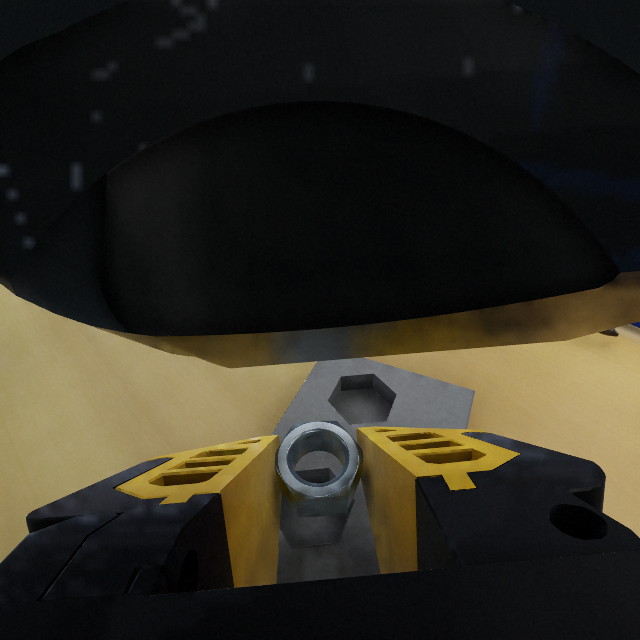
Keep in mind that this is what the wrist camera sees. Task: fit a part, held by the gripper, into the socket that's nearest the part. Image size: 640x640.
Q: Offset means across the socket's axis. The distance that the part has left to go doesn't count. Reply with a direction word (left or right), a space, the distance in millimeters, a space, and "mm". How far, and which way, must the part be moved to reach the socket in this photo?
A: left 3 mm

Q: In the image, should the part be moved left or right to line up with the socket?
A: Left
